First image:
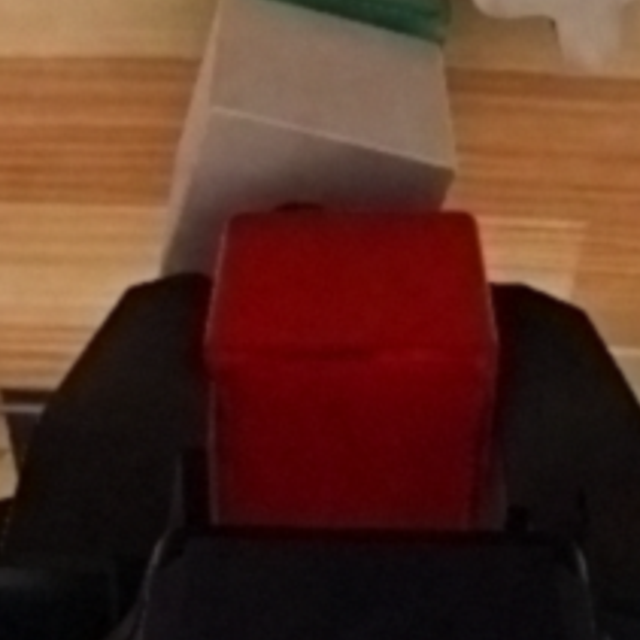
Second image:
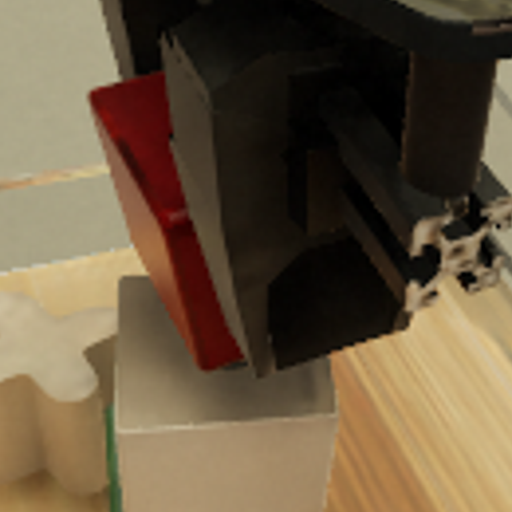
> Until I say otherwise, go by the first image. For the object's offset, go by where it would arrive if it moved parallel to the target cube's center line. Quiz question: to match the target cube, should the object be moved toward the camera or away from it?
Toward it
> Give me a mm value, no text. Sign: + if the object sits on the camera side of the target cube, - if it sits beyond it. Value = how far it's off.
-8
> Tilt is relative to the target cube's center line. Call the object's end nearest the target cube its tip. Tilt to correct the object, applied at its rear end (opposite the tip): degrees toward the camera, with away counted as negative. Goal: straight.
-9°
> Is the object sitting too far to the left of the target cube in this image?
No
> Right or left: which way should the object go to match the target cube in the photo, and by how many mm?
Left, 6 mm
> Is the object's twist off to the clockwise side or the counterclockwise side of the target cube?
counterclockwise
